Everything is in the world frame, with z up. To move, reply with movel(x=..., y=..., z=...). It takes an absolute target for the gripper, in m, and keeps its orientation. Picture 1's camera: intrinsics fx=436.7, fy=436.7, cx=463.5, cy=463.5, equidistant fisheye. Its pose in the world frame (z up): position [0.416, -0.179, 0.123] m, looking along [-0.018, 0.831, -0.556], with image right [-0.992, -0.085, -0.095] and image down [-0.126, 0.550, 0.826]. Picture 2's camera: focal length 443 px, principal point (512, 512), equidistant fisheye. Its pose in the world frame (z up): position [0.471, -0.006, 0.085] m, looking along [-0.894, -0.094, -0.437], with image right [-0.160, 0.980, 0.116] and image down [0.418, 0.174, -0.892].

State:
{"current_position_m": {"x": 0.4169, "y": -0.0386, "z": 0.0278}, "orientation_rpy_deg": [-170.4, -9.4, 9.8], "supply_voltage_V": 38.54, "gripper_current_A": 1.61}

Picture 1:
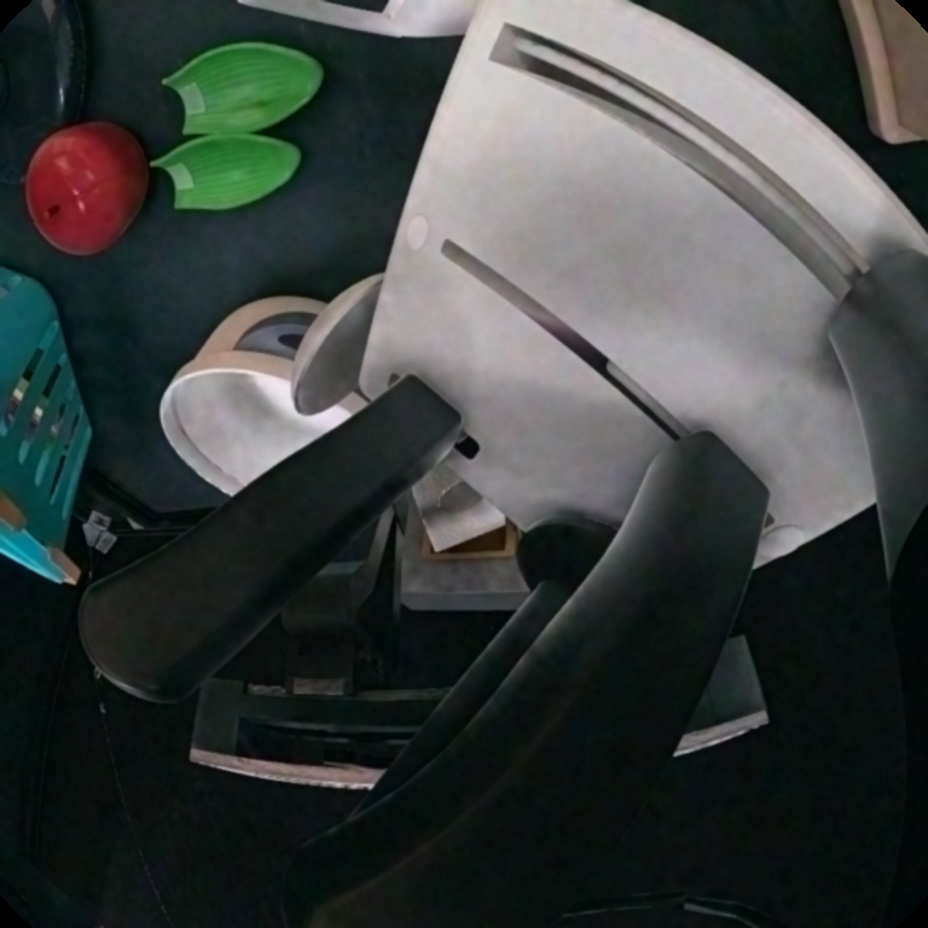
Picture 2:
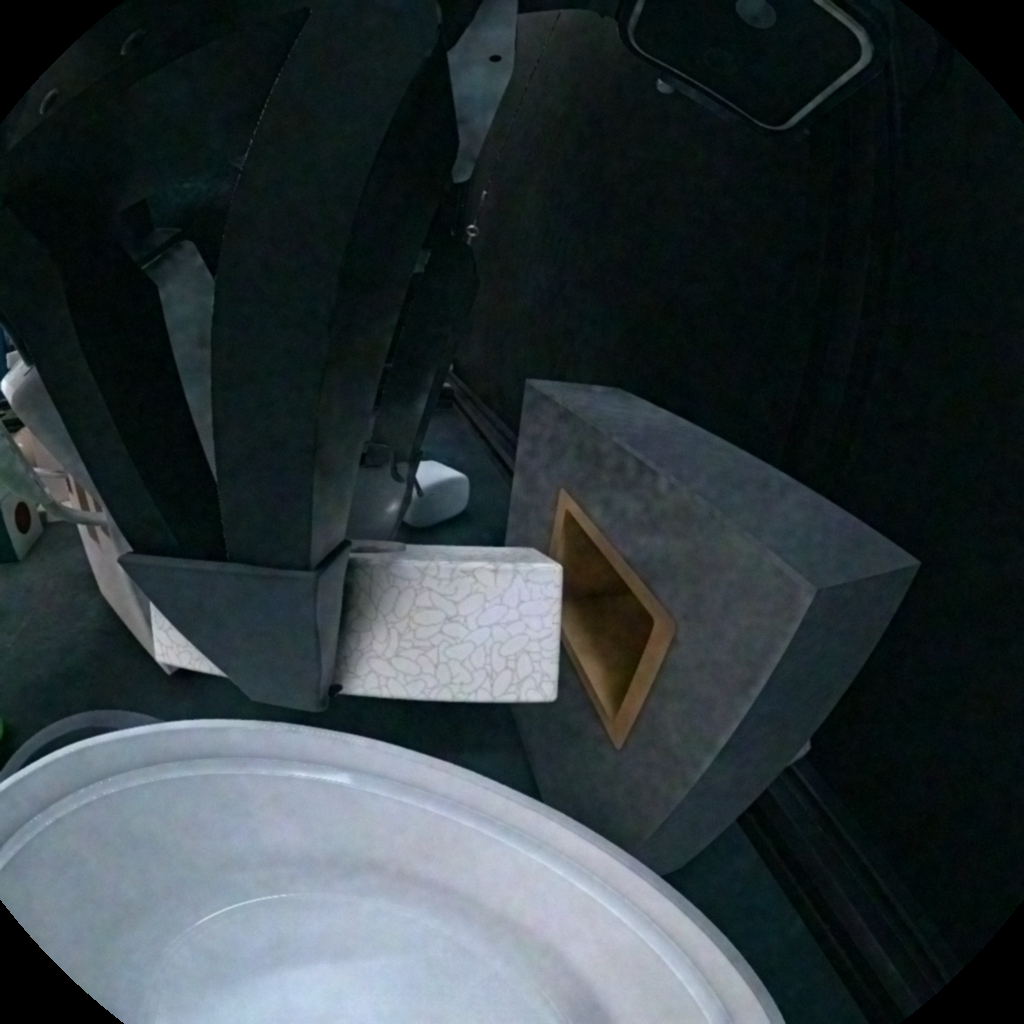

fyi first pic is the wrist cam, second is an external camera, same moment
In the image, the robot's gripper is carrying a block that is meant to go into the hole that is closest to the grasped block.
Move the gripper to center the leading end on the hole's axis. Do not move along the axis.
movel(x=0.4171, y=-0.0385, z=0.0278)
